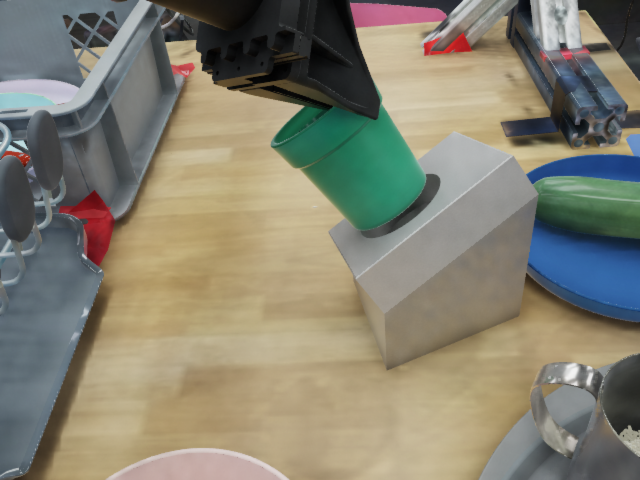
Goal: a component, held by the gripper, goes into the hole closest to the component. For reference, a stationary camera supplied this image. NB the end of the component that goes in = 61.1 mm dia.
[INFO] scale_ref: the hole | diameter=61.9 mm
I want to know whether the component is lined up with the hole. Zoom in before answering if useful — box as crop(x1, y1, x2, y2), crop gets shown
crop(300, 70, 510, 280)
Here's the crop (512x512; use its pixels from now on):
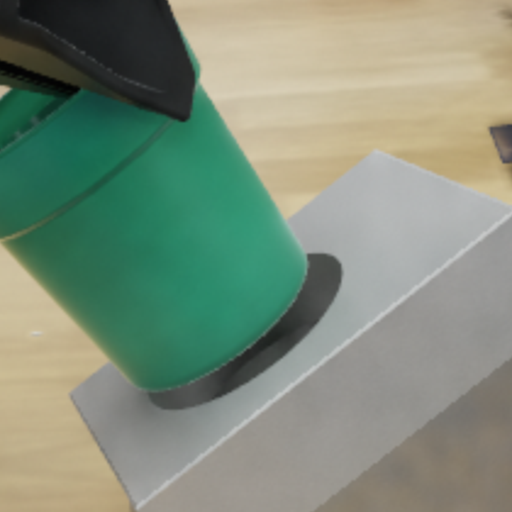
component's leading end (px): (223, 325)
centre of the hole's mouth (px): (242, 329)
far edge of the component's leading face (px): (203, 299)
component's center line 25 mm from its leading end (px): (169, 255)
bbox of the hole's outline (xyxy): [147, 253, 342, 410]
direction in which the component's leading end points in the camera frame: [0.61, 0.73, 0.31]
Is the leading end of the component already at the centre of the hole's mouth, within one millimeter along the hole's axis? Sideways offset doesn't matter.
yes
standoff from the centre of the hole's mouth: 1 mm
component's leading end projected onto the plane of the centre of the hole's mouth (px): (225, 327)
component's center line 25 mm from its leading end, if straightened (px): (170, 255)
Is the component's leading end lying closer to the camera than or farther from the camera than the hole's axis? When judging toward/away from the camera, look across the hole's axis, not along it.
farther
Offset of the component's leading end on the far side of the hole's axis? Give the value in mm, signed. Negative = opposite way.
9
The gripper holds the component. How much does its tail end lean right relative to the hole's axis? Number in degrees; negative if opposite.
0
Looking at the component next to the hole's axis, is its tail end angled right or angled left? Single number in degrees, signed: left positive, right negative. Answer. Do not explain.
0
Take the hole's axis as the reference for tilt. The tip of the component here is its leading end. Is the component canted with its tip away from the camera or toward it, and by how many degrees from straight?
Tip toward the camera, 2°
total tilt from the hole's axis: 2°
